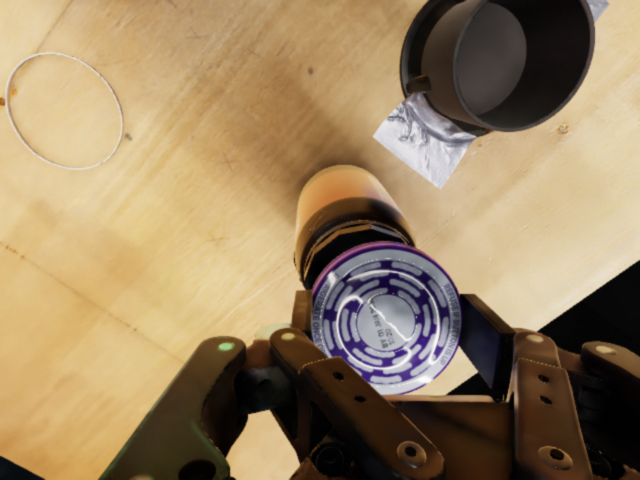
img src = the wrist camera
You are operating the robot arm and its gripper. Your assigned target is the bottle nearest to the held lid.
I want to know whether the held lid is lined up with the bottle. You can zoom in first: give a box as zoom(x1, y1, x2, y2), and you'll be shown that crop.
zoom(260, 160, 520, 420)
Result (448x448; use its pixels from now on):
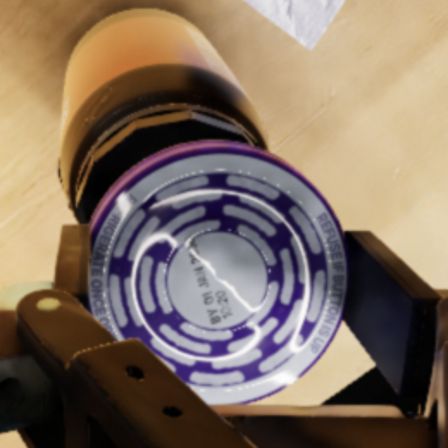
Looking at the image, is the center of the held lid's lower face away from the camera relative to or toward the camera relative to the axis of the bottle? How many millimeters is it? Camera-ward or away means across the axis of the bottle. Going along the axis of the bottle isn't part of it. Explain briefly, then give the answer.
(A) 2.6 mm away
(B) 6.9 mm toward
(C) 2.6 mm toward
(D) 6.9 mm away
Leading end at (211, 270), bottle at (179, 214)
Gap along the axis ≈ 26.4 mm
Pushed straight on, it lands at (194, 218)
Its miss has a component of 7.8 px away from the camera
Scale that way ≈ 2.99 px/mm
Offset = 7.8 / 2.99 = 2.6 mm
Final answer: A
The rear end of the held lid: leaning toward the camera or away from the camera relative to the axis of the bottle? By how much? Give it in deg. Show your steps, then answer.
If it were straight, the held lid would be seen about 36° from end-on
It's seen about 21° from end-on
Its rear end leans 36 - 21 = 15° toward the camera, so its leading end points away from the camera
Final answer: 15° toward
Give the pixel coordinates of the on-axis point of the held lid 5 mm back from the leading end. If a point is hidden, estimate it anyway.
(214, 276)
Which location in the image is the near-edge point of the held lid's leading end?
(170, 146)
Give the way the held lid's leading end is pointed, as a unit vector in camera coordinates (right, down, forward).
[-0.02, -0.12, 0.99]
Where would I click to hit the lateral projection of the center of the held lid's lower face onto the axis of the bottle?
(194, 266)
